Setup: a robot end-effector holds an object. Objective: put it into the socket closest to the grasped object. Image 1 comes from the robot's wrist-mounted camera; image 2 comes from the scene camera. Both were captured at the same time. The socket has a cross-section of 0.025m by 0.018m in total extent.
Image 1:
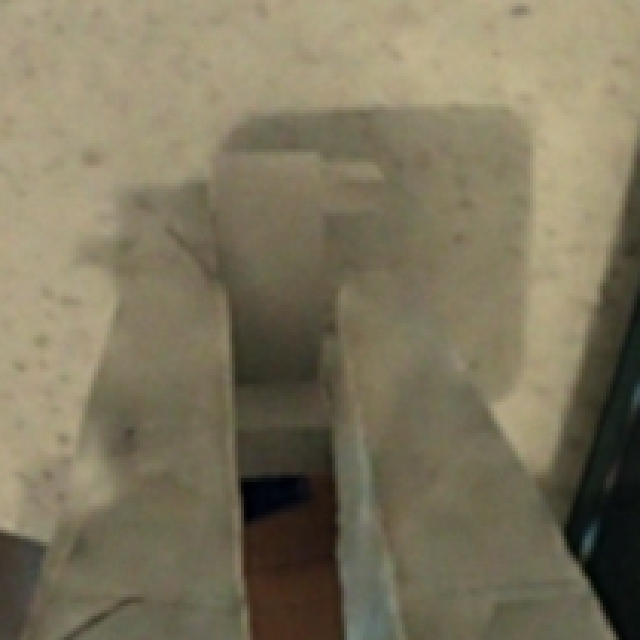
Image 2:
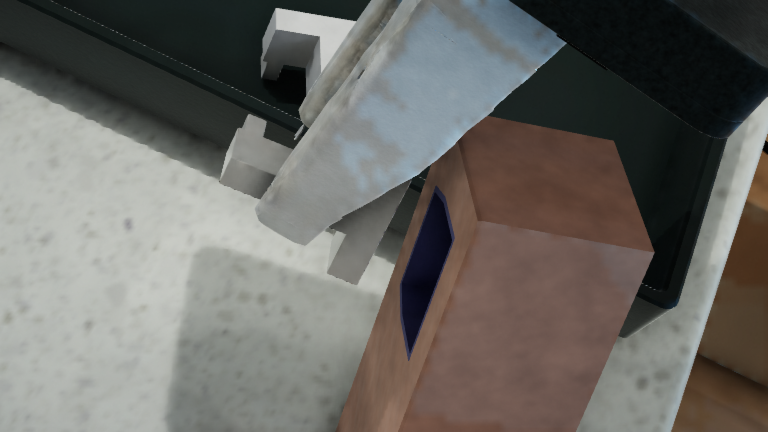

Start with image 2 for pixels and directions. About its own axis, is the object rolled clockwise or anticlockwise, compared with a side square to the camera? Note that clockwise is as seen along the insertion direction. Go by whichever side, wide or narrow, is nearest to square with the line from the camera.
Clockwise
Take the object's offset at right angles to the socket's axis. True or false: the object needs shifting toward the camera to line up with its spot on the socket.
True
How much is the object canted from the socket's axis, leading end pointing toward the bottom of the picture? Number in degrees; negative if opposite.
12
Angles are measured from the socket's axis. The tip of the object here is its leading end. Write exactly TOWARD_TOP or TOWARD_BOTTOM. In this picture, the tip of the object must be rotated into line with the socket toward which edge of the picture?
TOWARD_TOP
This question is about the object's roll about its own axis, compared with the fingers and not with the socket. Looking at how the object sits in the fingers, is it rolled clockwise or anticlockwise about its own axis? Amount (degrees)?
1° anticlockwise
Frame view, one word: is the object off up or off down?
up
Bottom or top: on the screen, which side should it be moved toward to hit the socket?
bottom
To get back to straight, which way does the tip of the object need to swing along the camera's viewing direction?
Away from the camera
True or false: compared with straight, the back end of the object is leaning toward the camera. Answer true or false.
false
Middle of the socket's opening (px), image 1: (220, 474)
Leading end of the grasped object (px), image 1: (295, 418)
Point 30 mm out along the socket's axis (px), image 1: (163, 233)
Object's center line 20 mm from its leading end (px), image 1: (296, 251)
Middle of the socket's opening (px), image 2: (424, 267)
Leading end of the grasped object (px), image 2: (386, 209)
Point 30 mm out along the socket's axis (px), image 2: (259, 238)
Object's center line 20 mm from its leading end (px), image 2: (283, 167)
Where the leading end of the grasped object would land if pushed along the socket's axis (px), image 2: (424, 216)
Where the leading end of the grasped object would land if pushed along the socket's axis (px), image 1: (305, 473)
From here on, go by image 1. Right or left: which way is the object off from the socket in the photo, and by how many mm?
Right, 10 mm
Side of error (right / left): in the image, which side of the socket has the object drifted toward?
Right
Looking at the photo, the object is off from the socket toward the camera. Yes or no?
Yes
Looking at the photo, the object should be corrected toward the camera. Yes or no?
No
